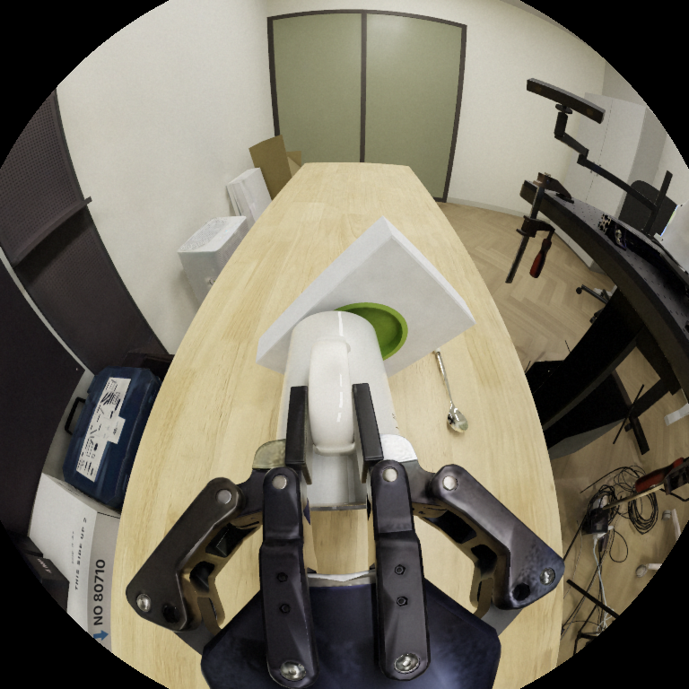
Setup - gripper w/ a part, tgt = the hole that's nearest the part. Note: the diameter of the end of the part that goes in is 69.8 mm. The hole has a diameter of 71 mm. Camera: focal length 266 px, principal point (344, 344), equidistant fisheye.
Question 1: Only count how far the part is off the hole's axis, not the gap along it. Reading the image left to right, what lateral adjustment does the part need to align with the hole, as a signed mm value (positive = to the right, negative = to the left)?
+22 mm

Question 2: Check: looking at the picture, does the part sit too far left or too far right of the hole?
Too far left

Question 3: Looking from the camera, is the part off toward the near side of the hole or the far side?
Near side

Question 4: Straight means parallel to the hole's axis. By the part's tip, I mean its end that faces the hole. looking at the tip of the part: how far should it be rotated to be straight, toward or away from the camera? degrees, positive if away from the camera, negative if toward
+2°

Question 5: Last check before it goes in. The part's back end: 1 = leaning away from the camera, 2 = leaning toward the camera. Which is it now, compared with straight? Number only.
1
